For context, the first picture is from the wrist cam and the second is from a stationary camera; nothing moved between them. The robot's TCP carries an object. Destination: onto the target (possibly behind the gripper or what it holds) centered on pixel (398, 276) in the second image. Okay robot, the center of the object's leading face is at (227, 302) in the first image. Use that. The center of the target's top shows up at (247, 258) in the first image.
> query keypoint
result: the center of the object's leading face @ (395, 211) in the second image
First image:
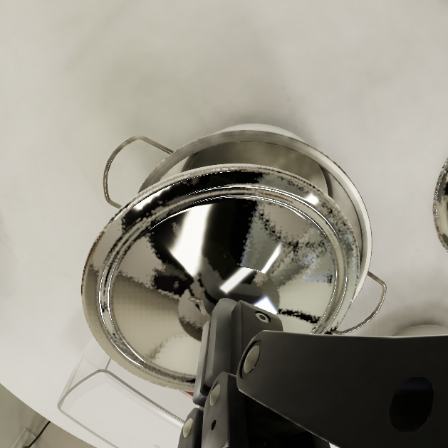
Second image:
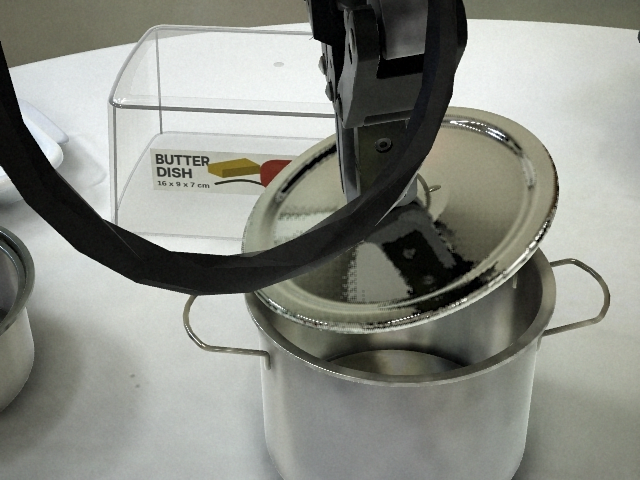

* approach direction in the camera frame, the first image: [0.09, -0.31, 0.95]
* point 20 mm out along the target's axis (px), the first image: (243, 286)
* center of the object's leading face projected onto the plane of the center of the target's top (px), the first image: (232, 278)
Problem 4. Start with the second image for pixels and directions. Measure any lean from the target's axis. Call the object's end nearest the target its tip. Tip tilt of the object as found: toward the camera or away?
As found, the tip is tilted 7° away from the camera.
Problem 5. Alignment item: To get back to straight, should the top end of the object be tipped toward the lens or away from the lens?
The top end should be tipped 7° away from the lens.
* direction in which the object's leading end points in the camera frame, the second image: [0.30, 0.72, 0.63]
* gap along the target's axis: 17 mm
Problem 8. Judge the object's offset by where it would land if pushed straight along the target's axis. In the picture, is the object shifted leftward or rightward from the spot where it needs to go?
It's shifted leftward.
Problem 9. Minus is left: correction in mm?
1 mm
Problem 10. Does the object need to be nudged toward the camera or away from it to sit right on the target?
Toward it
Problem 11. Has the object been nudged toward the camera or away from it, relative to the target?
Away from it
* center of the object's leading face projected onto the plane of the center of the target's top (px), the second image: (394, 256)
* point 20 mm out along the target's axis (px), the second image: (400, 224)
